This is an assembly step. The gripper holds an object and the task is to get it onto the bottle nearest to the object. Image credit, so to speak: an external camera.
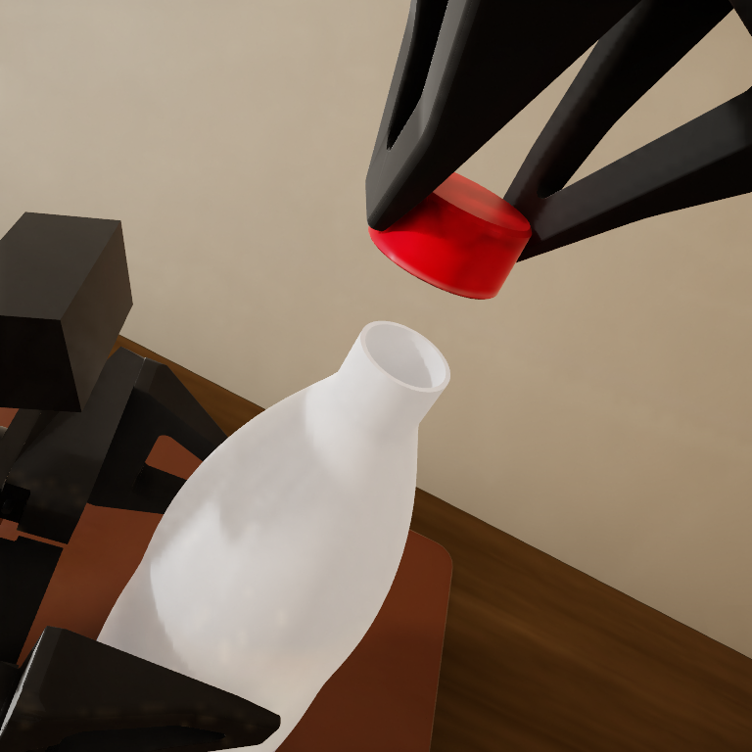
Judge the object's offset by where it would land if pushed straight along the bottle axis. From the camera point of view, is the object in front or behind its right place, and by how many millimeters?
In front, 4.1 mm
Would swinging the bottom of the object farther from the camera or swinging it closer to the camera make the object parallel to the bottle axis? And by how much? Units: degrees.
Farther, 5°
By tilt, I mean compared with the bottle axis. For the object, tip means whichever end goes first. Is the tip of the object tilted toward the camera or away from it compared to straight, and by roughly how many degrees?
Toward the camera, 5°
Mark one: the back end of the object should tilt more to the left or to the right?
right
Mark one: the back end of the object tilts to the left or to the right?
left
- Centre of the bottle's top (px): (406, 354)
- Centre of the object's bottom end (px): (433, 259)
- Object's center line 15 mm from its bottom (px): (467, 195)
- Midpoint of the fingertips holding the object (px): (440, 225)
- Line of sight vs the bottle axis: 58°
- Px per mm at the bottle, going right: 4.1
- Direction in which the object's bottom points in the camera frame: [-0.41, 0.77, 0.49]
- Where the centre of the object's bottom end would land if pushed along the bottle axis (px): (379, 348)
